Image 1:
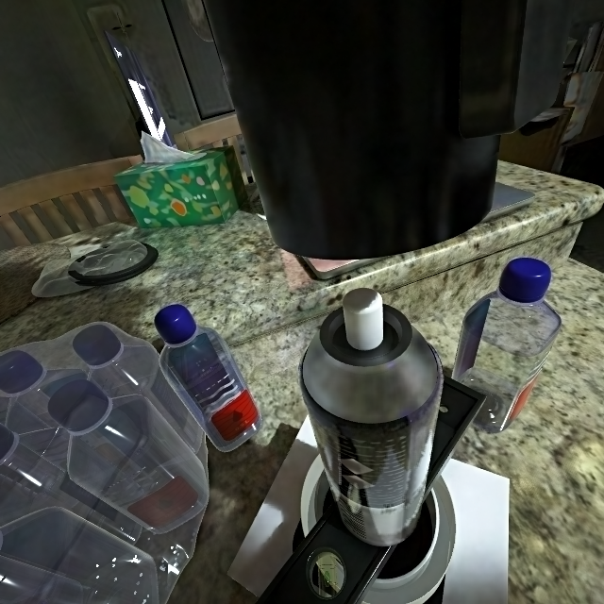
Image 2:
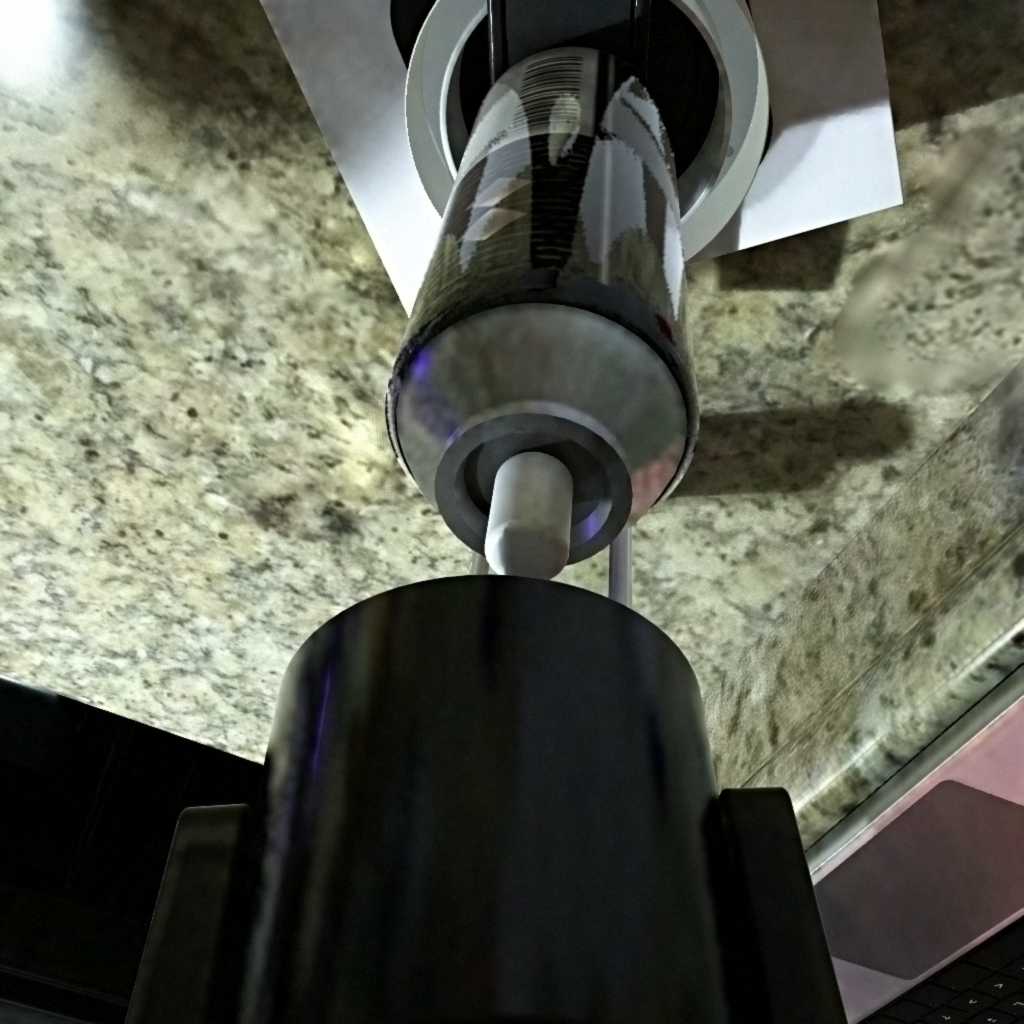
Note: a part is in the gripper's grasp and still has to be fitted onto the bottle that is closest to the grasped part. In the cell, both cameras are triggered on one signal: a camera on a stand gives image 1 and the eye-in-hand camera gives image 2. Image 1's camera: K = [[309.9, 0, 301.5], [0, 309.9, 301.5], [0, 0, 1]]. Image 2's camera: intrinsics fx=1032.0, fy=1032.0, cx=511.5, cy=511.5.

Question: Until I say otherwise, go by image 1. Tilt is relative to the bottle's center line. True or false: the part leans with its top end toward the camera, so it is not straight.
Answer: False
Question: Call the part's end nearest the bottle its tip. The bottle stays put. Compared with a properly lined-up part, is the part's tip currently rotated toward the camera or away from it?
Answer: The tip is rotated 5° toward the camera.
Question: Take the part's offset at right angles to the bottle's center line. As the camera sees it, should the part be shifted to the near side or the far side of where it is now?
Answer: the near side
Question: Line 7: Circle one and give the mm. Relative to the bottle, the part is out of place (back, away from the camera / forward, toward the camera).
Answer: Back, away from the camera, 1.2 mm
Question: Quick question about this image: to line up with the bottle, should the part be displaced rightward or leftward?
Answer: It should be displaced leftward.
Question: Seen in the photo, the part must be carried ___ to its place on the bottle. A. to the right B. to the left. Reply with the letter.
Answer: B
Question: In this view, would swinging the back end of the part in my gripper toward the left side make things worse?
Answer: Yes
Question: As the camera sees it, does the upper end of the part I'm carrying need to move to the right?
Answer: Yes
